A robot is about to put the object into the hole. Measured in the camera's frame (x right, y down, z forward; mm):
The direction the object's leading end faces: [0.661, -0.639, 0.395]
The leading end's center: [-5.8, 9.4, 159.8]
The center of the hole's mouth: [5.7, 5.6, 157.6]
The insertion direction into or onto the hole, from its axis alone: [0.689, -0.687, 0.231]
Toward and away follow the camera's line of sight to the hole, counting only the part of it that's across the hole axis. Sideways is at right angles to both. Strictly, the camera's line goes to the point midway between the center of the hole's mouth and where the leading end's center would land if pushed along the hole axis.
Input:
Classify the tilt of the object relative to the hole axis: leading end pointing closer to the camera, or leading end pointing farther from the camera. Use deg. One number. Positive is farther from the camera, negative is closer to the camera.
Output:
9.9

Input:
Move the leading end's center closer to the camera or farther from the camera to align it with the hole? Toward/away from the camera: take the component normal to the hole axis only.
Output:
closer

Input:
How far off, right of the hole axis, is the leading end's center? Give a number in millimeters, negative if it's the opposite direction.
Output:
-6
